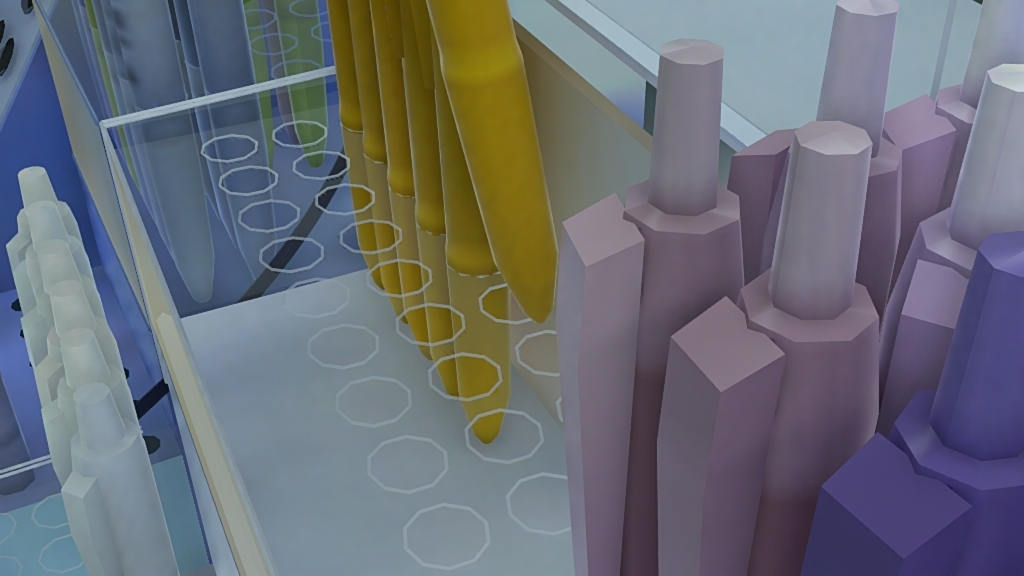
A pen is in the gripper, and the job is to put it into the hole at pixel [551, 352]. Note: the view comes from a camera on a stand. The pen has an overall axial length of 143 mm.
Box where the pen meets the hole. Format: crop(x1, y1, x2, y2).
crop(400, 130, 660, 390)
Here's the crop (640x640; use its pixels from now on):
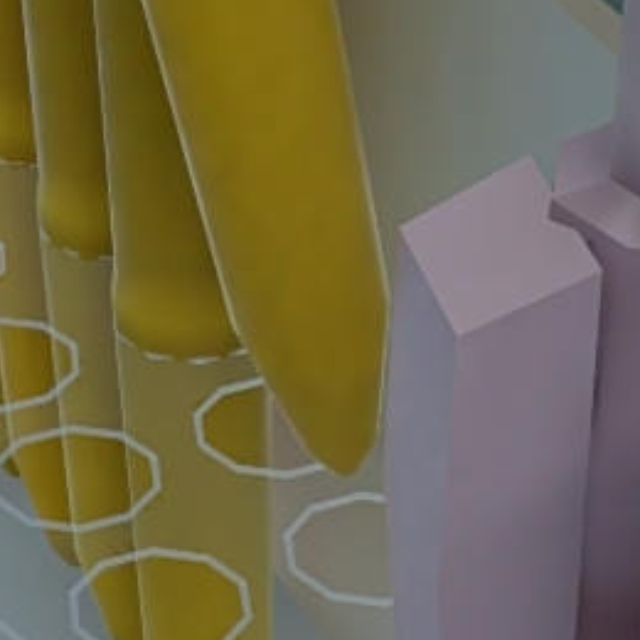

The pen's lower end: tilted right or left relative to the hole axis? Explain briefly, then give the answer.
Lower end at (347, 467)
30 mm back along its center line: (262, 116)
If it were straight, that would be at (343, 108)
The difference has a component of 81.1 px left
At about 15.04 px/mm, that's 81.1 / 15.04 = 5.4 mm
Its tail end leans asin(5.4 / 30) = 10° that way, so its lower end points right
Answer: right

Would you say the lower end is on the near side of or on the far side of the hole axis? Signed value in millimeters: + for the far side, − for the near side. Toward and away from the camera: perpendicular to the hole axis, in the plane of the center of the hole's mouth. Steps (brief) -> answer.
Lower end at (347, 467), hole at (373, 548)
Gap along the axis ≈ 2.7 mm
Pushed straight in, it lands at (347, 496)
Its miss has a component of 52.6 px to the far side
Scale that way ≈ 8.64 px/mm
Offset = 52.6 / 8.64 = 6.1 mm
Answer: 6.1
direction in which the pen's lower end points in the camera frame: [0.20, 0.79, 0.57]
